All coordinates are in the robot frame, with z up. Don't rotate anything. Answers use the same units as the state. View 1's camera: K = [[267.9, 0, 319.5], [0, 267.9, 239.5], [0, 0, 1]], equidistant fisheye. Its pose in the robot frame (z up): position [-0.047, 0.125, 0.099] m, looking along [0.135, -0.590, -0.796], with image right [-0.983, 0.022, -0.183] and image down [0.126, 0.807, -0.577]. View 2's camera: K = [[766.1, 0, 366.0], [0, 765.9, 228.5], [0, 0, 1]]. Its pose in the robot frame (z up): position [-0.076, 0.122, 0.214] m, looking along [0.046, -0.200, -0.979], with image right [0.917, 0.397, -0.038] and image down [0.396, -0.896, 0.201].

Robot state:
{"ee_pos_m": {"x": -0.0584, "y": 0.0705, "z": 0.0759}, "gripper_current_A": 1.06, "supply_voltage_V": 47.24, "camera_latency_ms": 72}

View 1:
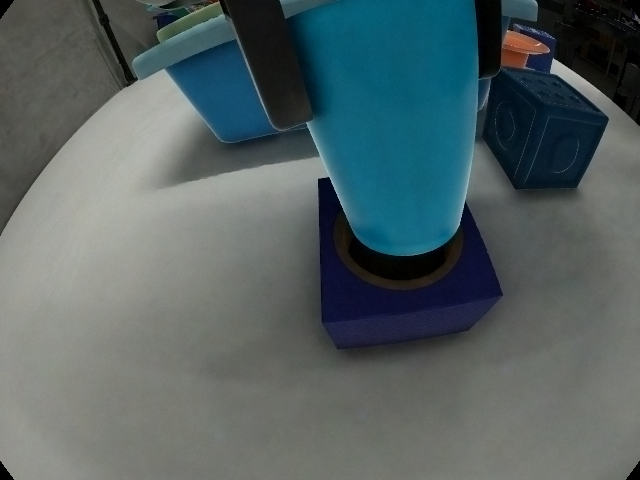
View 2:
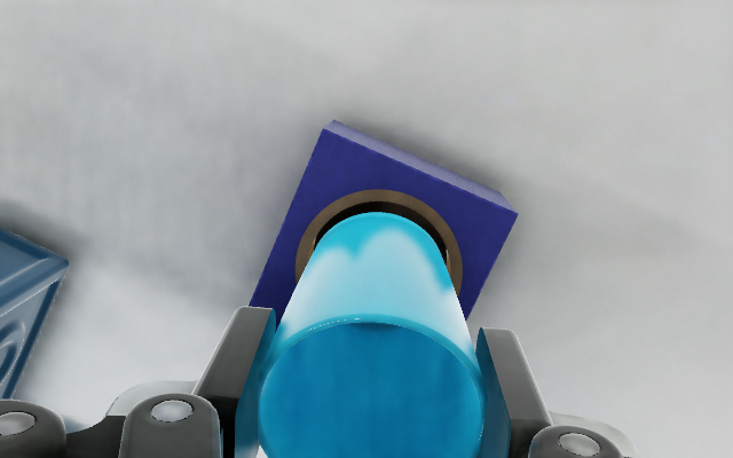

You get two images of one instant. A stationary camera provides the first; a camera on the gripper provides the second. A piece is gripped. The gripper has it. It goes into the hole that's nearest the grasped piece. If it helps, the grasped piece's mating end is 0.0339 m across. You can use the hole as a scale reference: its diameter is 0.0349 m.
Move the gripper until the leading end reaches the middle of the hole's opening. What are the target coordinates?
{"x": -0.0574, "y": 0.0684, "z": 0.0680}
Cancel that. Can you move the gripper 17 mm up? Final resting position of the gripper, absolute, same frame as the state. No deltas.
{"x": -0.0584, "y": 0.0705, "z": 0.0929}
